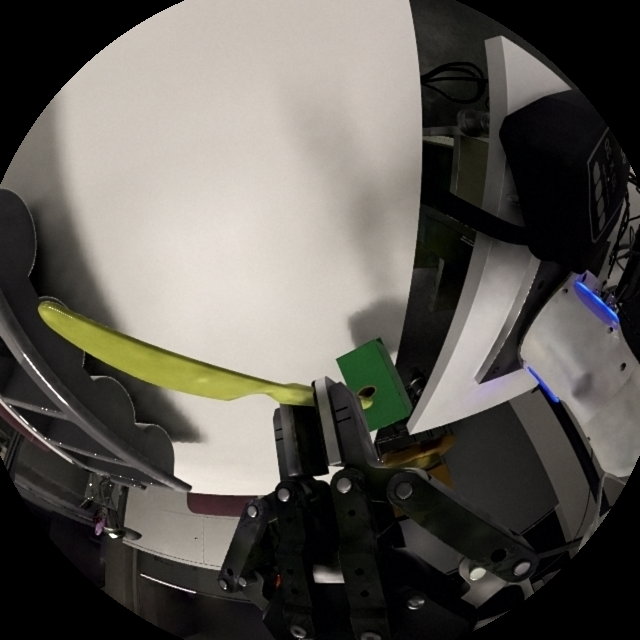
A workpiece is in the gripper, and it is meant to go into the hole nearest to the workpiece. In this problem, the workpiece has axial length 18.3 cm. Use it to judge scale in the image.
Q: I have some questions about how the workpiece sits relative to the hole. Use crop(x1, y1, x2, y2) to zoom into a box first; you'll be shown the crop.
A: crop(330, 350, 430, 450)
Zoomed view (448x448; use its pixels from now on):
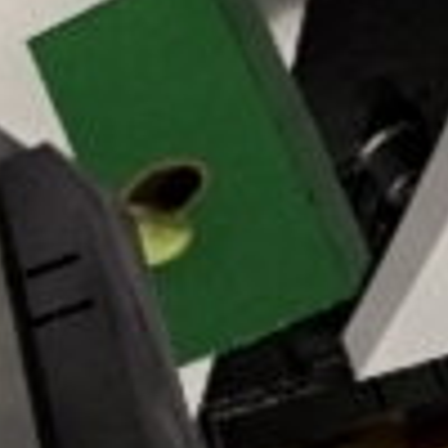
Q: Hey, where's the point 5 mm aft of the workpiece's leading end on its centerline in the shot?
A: (155, 240)
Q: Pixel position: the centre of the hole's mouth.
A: (162, 192)
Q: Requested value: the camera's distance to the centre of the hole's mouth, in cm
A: 20.3 cm
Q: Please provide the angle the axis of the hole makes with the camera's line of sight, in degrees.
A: 15°
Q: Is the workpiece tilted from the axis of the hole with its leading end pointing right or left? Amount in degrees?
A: right, 3°
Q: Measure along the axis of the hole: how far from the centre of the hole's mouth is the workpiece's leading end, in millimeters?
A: Can't tell exactly when looking along the axis: about 16 to 37 mm. A side view would settle it.
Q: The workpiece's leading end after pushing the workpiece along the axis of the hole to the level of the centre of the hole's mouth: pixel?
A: (189, 229)
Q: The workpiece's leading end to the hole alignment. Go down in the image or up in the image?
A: up
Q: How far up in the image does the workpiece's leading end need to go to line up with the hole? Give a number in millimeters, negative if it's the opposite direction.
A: 7.0
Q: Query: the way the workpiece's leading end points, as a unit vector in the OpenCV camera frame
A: [0.47, 0.35, 0.81]
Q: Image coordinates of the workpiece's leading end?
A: (164, 241)
